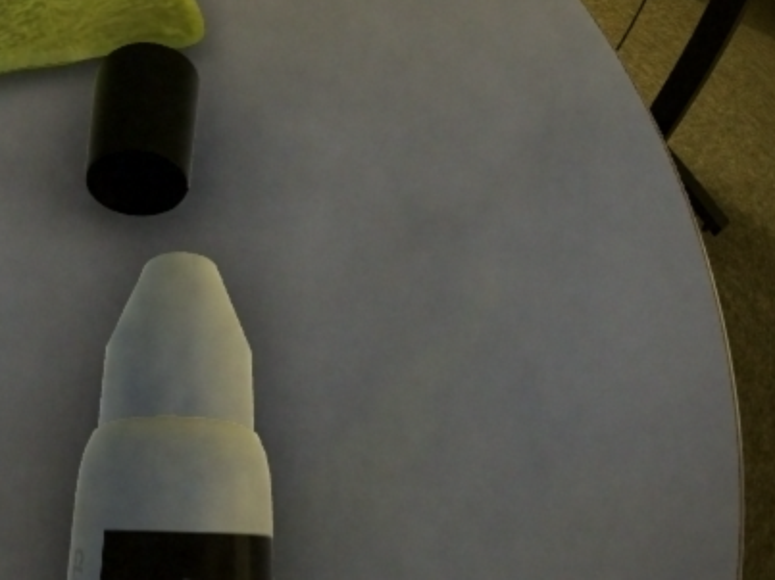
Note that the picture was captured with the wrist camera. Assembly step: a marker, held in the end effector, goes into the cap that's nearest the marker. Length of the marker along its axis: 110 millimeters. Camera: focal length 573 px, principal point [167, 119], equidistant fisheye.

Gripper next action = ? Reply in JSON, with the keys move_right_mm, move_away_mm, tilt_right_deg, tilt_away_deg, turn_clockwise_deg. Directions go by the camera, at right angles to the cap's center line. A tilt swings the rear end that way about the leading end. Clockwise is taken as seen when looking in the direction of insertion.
{"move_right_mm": -6.3, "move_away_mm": 9.8, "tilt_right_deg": -1, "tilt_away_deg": 0, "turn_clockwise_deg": 0}
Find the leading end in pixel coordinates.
[180, 272]
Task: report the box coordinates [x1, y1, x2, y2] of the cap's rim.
[86, 148, 187, 214]
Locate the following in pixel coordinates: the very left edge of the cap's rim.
[86, 179]
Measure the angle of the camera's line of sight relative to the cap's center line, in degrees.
50°
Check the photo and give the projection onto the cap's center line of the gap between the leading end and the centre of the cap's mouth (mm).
20.5 mm
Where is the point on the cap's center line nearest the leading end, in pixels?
[123, 309]
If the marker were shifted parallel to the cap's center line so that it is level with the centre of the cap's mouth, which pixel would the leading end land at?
[185, 139]
